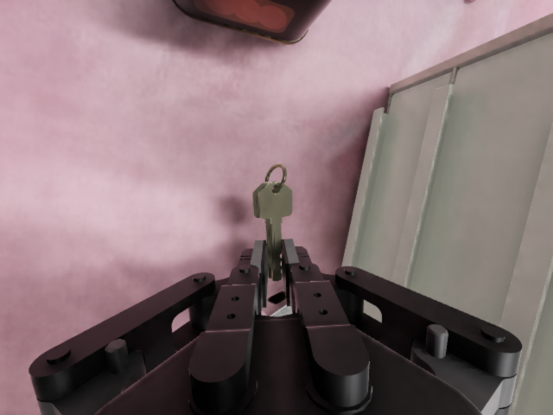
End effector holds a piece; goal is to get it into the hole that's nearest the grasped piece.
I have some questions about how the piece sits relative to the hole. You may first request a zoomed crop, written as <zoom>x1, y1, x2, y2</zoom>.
<zoom>220, 230, 330, 340</zoom>
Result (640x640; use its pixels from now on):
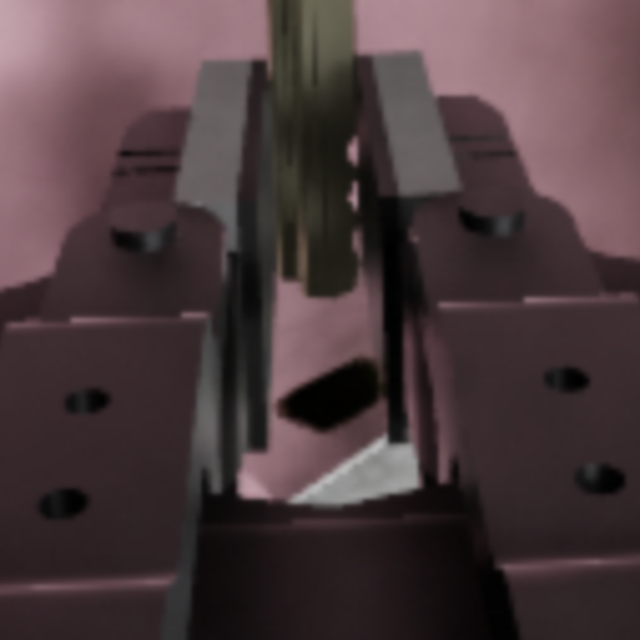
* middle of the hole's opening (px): (339, 393)
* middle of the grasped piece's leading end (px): (316, 288)
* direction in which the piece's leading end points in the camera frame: [0.02, 0.97, 0.23]
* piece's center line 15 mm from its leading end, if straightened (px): (263, 166)

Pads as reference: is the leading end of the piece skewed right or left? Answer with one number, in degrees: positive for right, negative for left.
-0.7

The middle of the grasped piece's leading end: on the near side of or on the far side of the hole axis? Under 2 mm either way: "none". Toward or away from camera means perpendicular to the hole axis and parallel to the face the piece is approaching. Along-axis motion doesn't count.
far side
